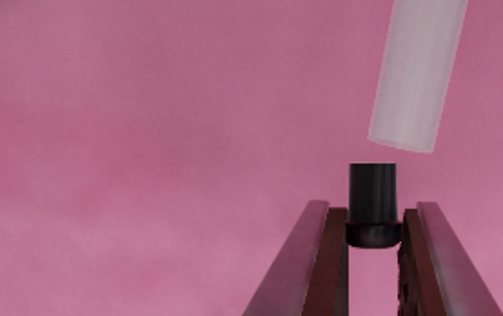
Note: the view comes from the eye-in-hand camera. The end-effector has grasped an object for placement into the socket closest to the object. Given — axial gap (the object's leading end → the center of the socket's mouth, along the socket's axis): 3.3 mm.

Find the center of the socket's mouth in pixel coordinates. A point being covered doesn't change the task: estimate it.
(400, 145)
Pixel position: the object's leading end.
(372, 163)
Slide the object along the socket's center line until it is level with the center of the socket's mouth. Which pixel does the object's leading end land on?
(377, 140)
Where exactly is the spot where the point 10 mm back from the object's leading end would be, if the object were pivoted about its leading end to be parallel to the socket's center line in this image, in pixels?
(359, 228)
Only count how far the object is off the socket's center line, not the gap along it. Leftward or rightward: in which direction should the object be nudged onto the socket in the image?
Rightward
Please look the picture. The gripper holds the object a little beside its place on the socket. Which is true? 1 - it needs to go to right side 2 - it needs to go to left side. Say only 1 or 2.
1
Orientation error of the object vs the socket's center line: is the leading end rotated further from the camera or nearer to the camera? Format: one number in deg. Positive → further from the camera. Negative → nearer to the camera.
8
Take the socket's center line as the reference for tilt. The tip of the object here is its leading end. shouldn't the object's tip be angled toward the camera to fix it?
yes
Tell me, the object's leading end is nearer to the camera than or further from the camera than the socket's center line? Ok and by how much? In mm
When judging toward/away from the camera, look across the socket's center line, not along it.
Unclear from this view: somewhere between 9 mm nearer and 2 mm further. A closer look or another angle would help.
